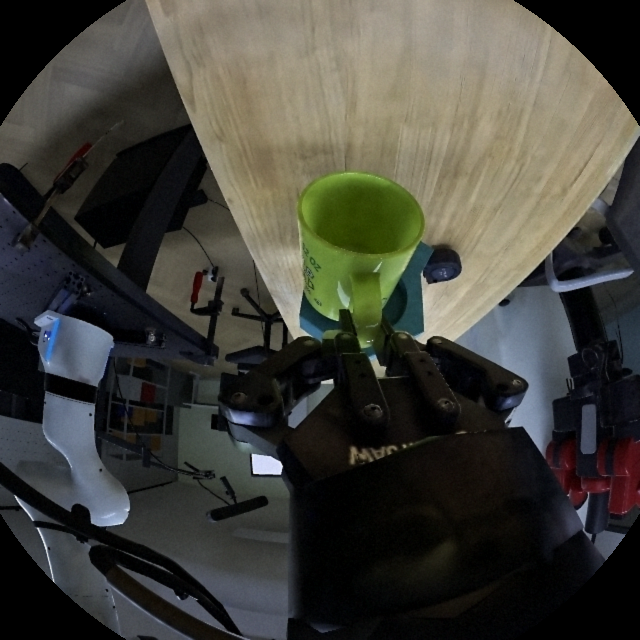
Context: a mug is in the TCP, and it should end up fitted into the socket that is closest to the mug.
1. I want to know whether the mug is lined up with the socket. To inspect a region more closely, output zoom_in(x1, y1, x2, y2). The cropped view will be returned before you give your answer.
zoom_in(270, 200, 500, 430)
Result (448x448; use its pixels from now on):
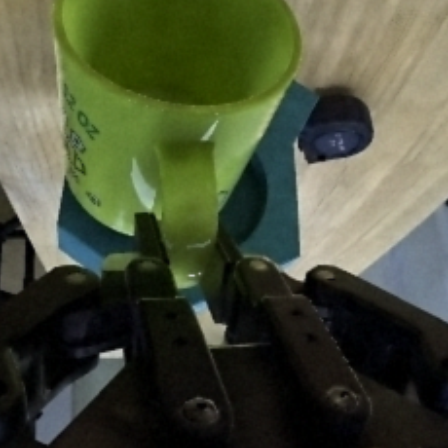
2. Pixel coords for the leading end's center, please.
(150, 159)
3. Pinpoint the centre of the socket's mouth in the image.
(186, 177)
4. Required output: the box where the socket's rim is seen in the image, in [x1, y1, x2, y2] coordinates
[101, 108, 267, 258]
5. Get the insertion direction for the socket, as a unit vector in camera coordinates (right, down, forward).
[-0.04, 0.38, 0.92]
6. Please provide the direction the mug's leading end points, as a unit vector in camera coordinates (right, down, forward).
[-0.02, 0.39, 0.92]
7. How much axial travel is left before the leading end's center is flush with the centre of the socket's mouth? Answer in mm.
14.0 mm
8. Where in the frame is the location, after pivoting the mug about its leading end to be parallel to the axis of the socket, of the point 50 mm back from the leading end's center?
(166, 96)
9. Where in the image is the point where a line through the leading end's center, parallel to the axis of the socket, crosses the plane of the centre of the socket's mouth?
(146, 173)
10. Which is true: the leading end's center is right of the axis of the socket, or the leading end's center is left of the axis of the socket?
left
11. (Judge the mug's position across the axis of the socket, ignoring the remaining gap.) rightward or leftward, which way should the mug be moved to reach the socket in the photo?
rightward
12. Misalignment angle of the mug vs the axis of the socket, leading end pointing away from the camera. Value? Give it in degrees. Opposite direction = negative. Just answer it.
0
